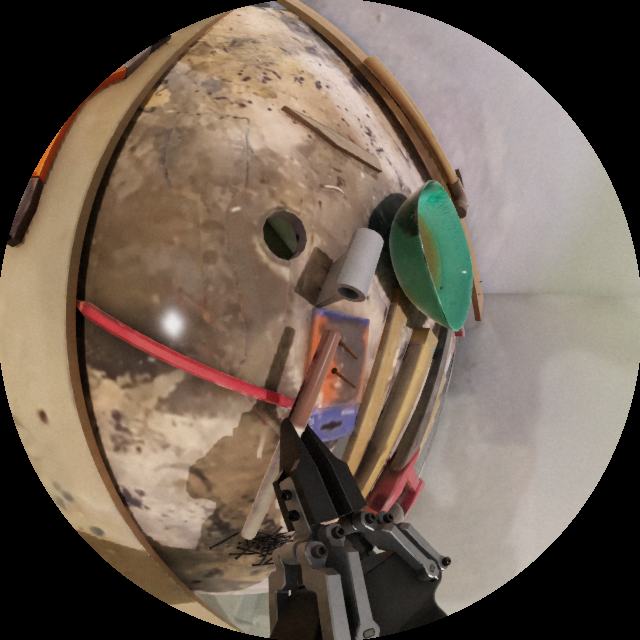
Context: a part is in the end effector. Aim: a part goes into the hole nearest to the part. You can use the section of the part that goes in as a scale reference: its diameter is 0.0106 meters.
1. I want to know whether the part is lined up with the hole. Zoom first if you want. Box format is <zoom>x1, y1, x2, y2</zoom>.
<zoom>240, 260, 390, 410</zoom>
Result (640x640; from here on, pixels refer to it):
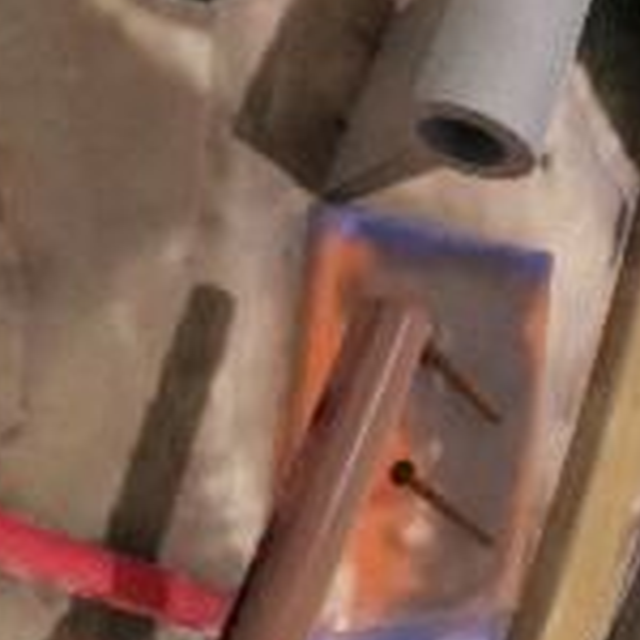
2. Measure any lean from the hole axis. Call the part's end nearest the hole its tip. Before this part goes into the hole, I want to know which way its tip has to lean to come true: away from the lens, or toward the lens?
Away from the lens
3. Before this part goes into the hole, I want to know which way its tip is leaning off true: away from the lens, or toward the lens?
Toward the lens
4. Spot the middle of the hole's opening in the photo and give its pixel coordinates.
(462, 142)
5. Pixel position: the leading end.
(398, 304)
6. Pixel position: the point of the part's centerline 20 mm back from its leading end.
(341, 449)
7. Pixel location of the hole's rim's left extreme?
(417, 125)
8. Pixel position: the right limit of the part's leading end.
(433, 318)
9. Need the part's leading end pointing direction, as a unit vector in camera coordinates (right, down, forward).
[0.37, -0.92, 0.16]
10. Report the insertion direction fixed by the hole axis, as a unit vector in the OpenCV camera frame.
[0.36, -0.89, 0.26]
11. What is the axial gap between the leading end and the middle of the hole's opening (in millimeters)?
24.6
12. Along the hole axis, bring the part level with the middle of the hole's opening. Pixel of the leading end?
(459, 141)
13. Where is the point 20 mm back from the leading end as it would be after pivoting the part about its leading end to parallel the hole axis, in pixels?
(341, 449)
